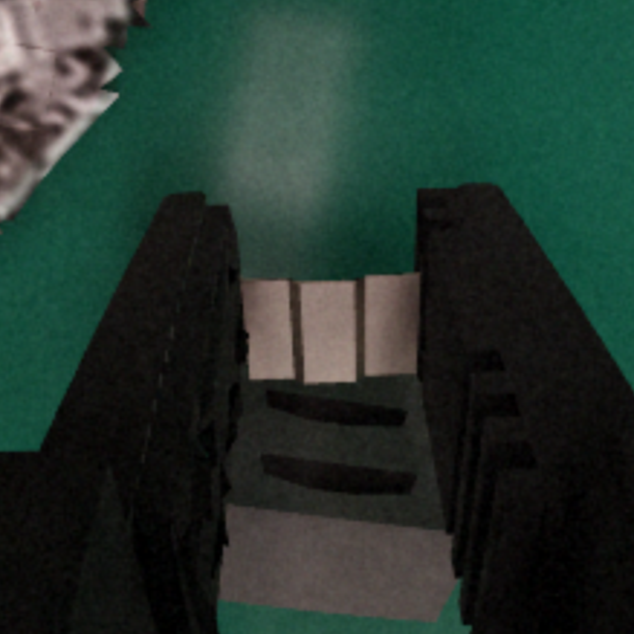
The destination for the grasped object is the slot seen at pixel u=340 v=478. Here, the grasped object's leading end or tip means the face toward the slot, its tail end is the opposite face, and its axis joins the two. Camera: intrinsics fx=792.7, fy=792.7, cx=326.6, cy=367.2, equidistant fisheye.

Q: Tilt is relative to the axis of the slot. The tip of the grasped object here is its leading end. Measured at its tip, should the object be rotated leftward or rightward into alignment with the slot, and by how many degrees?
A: Leftward, 14°
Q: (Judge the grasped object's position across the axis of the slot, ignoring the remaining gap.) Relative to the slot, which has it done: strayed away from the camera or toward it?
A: toward
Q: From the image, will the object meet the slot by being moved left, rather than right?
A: No
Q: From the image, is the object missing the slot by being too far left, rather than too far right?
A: Yes
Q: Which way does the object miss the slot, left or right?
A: left
